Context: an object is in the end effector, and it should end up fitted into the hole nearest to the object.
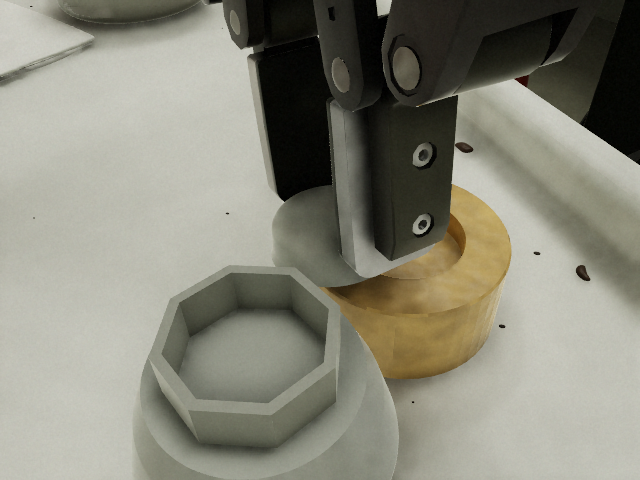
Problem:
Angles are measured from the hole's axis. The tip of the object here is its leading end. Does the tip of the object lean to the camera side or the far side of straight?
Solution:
It leans to the camera side, by 7°.
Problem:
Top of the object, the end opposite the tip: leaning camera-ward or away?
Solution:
Away
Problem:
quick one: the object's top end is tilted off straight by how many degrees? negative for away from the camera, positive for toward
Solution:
-7°
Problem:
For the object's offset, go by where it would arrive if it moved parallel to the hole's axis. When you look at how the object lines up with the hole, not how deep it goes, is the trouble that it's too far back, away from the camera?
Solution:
No
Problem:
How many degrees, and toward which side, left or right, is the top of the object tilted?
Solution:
4 degrees, left
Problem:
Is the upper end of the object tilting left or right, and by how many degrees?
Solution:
Left, 4 degrees
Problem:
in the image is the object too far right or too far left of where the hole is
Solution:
too far left
